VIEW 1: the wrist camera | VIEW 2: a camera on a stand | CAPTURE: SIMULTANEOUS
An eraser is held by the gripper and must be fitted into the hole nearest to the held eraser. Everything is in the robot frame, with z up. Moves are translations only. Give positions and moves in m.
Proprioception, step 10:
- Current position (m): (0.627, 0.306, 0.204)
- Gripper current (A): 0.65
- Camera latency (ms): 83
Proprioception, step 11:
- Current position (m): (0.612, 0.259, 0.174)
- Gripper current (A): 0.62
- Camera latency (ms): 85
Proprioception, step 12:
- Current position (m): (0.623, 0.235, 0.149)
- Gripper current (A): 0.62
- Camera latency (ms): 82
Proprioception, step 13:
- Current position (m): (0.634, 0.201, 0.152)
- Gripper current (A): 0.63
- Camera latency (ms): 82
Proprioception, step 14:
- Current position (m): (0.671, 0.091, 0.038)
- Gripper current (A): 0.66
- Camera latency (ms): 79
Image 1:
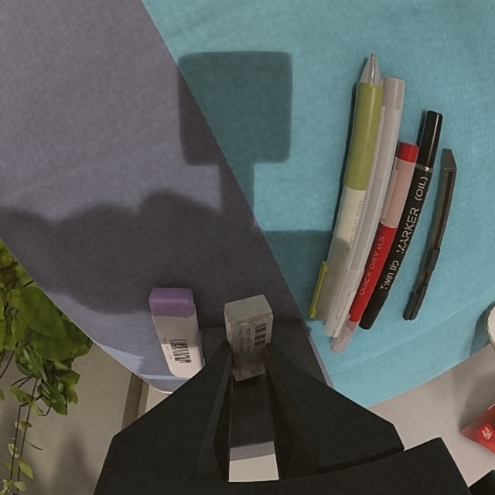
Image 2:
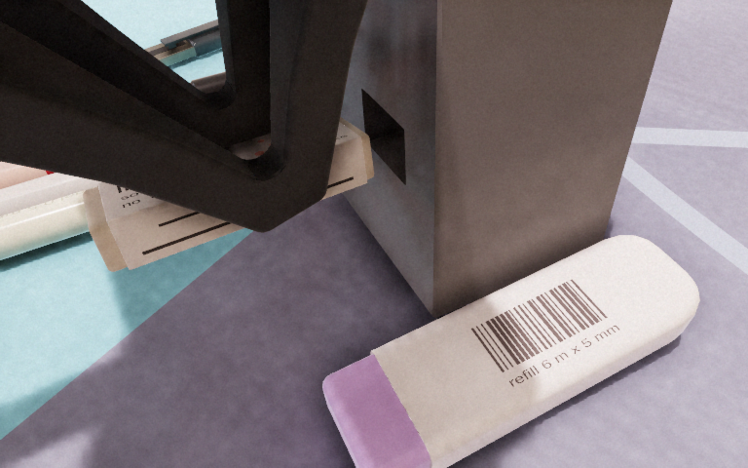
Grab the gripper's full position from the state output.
(0.671, 0.091, 0.038)

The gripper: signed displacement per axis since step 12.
(0.048, -0.144, -0.111)
